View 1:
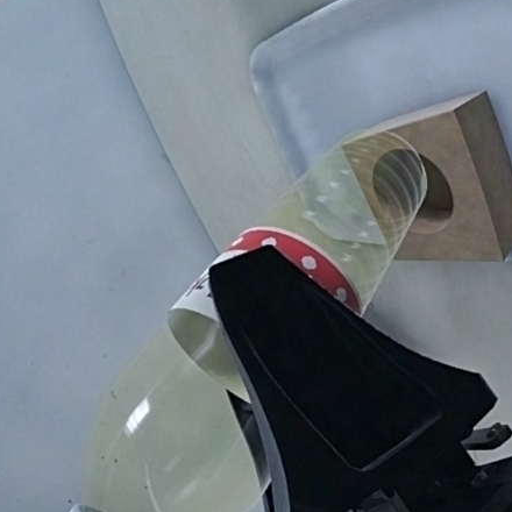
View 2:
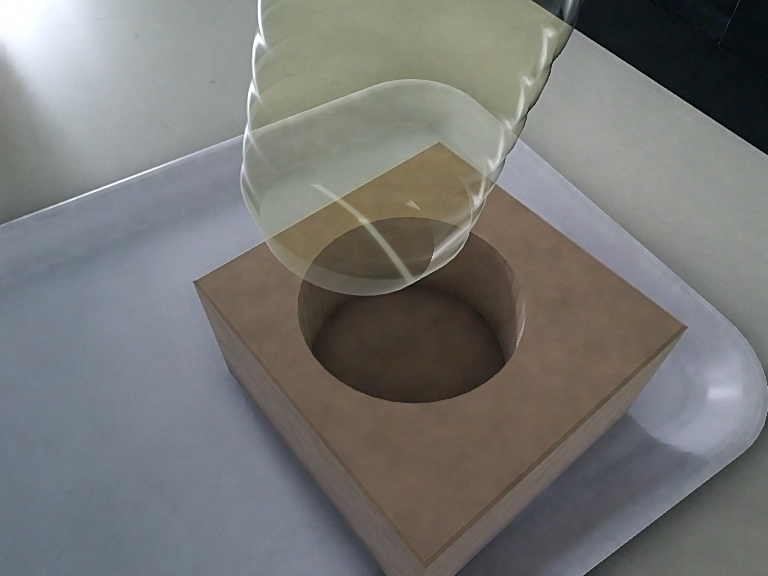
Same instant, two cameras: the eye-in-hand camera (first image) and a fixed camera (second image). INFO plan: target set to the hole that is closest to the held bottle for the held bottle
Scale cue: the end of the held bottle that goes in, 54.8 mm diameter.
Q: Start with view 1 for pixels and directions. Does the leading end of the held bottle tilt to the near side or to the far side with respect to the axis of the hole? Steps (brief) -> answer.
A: If it were straight, the held bottle would be seen about 44° from end-on
It's seen about 34° from end-on
Its back end leans 44 - 34 = 10° to the near side, so its leading end points to the far side
Final answer: Far side
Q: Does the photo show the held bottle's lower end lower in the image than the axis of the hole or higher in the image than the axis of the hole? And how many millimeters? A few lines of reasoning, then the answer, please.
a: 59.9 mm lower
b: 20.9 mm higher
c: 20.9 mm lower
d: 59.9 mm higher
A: Leading end at [384, 167], hole at [410, 193]
Gap along the axis ≈ 9.9 mm
Pushed straight in, it lands at [394, 160]
Its miss has a component of 36.2 px toward the top of the picture
Scale that way ≈ 1.73 px/mm
Offset = 36.2 / 1.73 = 20.9 mm
Final answer: b
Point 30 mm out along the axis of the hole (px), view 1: [381, 217]
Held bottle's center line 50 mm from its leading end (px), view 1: [346, 216]
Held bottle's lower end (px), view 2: [349, 226]
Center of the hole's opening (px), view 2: [411, 299]
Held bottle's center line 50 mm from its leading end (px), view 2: [404, 39]
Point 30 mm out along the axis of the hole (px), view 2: [416, 215]
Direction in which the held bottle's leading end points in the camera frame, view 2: [-0.25, 0.63, 0.74]
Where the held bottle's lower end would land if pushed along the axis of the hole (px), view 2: [351, 251]
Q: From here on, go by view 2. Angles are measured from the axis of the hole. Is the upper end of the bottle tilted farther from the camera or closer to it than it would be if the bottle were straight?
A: farther
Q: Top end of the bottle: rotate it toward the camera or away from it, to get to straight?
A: Toward
